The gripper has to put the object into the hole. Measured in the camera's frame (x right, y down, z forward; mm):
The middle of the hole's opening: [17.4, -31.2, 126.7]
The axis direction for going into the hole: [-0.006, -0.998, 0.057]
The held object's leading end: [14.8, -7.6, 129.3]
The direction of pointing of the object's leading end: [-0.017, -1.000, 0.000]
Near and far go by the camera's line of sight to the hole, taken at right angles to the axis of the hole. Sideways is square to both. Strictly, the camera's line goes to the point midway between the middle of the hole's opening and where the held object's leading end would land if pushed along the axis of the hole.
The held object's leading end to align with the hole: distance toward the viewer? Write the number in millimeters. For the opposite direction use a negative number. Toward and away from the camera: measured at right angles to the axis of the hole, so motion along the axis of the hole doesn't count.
3.6

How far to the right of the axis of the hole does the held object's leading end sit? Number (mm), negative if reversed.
-3.3

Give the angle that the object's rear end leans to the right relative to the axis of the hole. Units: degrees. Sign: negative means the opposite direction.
0

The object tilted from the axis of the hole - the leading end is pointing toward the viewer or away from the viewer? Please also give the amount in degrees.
3° toward
